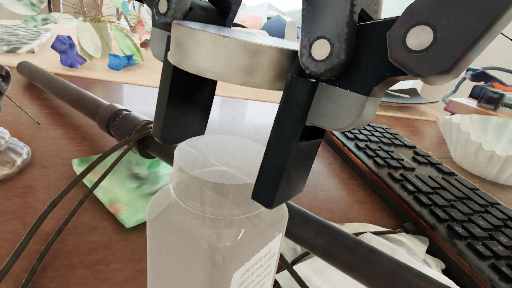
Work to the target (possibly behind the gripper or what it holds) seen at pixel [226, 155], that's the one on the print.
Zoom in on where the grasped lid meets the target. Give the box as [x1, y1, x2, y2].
[130, 20, 350, 240]
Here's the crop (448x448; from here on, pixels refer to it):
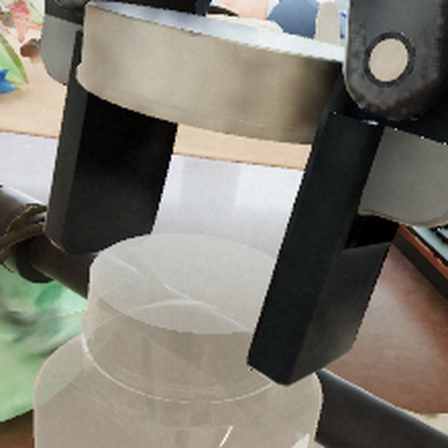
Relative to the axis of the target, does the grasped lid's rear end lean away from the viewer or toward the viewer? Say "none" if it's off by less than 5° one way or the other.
none
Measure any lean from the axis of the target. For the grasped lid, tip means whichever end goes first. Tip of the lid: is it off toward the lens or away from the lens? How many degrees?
Toward the lens, 2°
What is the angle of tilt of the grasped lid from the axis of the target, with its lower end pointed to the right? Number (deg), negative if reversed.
-2
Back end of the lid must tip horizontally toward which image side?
Left
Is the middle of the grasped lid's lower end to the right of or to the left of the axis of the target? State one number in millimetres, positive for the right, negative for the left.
2
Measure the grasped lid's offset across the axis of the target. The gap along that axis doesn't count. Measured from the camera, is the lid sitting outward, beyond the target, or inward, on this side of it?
Inward
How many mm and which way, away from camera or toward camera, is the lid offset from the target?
1 mm toward the camera.
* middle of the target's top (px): [196, 276]
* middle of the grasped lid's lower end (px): [231, 104]
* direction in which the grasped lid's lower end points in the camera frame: [-0.20, 0.90, 0.38]
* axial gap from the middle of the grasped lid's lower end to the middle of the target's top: 31 mm
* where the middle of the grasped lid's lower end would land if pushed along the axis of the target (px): [206, 280]
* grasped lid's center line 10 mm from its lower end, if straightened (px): [240, 35]
